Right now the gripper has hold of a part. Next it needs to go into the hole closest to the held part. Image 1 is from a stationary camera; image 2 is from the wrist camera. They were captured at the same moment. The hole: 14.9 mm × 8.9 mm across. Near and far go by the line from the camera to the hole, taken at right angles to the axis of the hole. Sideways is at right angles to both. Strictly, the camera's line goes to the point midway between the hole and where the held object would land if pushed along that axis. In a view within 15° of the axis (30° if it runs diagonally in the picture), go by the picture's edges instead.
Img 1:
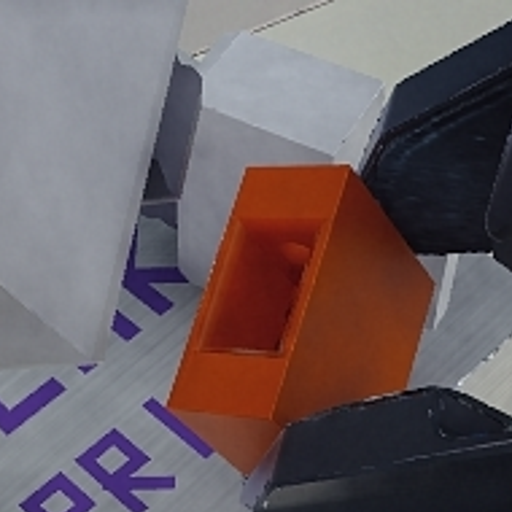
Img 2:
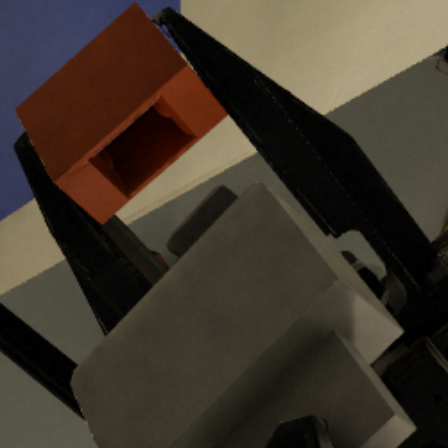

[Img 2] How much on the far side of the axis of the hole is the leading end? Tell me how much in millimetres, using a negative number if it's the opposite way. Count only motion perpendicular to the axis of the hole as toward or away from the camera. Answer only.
2

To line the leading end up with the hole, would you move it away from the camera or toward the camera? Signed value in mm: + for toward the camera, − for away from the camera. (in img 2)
2

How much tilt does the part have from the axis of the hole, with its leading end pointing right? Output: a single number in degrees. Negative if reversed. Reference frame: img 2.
0

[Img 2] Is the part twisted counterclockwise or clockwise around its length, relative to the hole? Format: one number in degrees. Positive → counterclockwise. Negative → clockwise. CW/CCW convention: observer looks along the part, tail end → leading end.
7

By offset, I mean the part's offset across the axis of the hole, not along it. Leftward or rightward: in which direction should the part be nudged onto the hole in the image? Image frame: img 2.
Leftward
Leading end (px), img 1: (170,156)
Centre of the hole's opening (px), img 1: (259,285)
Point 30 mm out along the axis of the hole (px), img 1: (119,139)
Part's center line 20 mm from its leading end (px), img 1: (60,35)
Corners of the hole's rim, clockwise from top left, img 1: (241,222), (318,222), (278,351), (201,346)
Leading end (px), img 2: (202,217)
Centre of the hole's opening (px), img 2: (143,147)
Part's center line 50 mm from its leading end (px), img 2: (337,412)
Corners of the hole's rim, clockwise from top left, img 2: (92,158), (160,99), (192,136), (127,192)
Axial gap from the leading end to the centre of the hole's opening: 24 mm
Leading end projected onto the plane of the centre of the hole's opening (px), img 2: (156,147)
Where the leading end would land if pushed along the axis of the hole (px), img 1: (277,272)
